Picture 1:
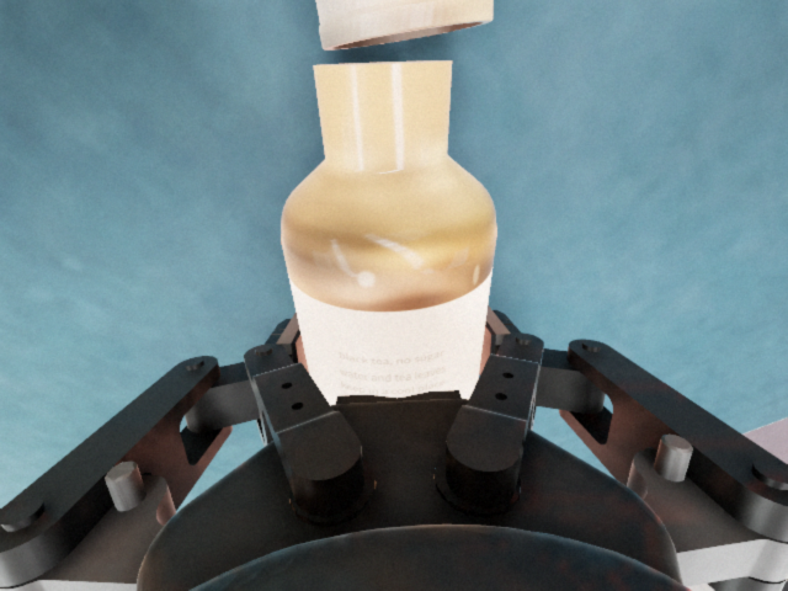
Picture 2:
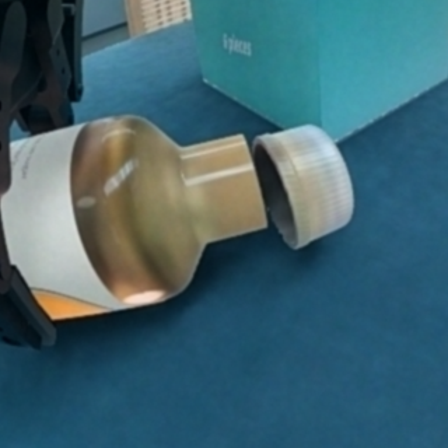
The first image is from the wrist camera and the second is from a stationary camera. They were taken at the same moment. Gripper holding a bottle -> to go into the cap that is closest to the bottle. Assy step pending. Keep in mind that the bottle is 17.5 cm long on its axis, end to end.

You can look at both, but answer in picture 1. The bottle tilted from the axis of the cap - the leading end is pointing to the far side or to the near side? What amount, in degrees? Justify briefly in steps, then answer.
Leading end at (382, 62)
50 mm back along its center line: (389, 246)
If it were straight, that would be at (406, 245)
The difference has a component of 0.4 px to the far side
At about 1.34 px/mm, that's 0.4 / 1.34 = 0.3 mm
Its rear end leans asin(0.3 / 50) = 0° that way
Final answer: 0°
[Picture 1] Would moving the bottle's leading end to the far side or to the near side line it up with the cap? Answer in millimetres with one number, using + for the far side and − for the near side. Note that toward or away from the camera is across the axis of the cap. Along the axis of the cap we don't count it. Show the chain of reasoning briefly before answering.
Picture 1: leading end at (382, 62), cap at (405, 36)
Picture 2: leading end at (253, 181), cap at (272, 194)
Let g be the gap along the axis, d the offset away from picture 1's camera, and s the offset to the right in picture 1
s ≈ -6.4 mm
In picture 1 it looks 4.5 mm out along the axis: 1.0 g + 0.04 d = 4.5
In picture 2 it looks -6.6 mm across the axis (down is positive): 0.76 d + 0.65 s = -6.6
Solving: g = 4.6 mm, d = -3.2 mm
Final answer: 3.2
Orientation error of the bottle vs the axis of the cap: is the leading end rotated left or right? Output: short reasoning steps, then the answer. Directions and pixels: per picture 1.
Leading end at (382, 62)
50 mm back along its center line: (389, 246)
If it were straight, that would be at (406, 245)
The difference has a component of 16.5 px left
At about 3.07 px/mm, that's 16.5 / 3.07 = 5.4 mm
Its rear end leans asin(5.4 / 50) = 6° that way, so its leading end points right
Final answer: right
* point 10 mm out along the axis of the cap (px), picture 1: (410, 83)
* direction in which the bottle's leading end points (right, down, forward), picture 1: [-0.03, -0.83, -0.56]
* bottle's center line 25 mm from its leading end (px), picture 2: (185, 197)
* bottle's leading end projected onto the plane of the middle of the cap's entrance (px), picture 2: (265, 177)
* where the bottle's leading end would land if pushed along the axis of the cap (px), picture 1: (379, 40)
